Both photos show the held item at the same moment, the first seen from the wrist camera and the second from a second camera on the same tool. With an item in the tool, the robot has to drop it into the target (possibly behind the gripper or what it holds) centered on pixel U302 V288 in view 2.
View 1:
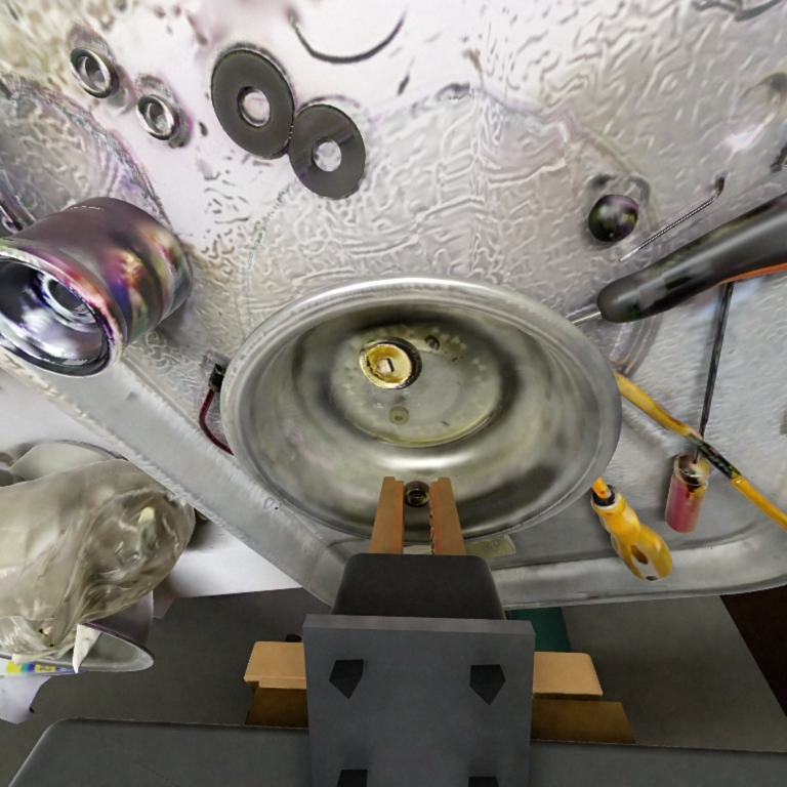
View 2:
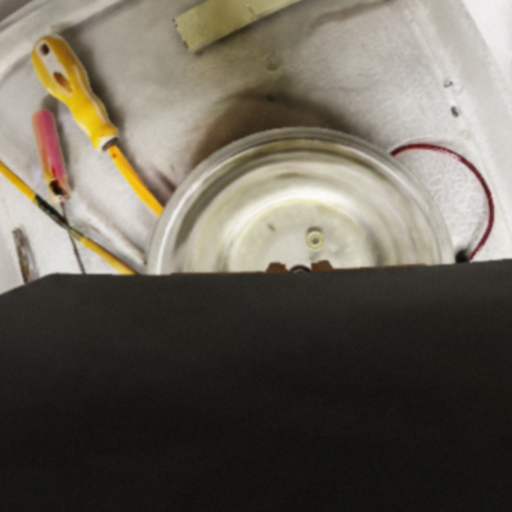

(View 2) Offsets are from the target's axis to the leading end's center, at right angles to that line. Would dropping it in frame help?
Yes
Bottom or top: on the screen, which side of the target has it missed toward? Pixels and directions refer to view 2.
top
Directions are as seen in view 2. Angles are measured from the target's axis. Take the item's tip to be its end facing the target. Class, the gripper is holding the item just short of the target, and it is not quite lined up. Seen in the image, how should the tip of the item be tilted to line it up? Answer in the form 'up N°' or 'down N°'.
down 8°
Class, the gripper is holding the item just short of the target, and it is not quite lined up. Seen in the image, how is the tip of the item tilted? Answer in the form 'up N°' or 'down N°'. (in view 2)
up 8°
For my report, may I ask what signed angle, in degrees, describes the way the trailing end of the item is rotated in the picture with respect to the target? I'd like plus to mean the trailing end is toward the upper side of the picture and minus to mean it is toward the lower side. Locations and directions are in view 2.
-8°
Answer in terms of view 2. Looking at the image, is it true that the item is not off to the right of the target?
Yes
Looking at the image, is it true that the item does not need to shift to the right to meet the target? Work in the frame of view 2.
No
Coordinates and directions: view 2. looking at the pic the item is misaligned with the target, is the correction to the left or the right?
to the right
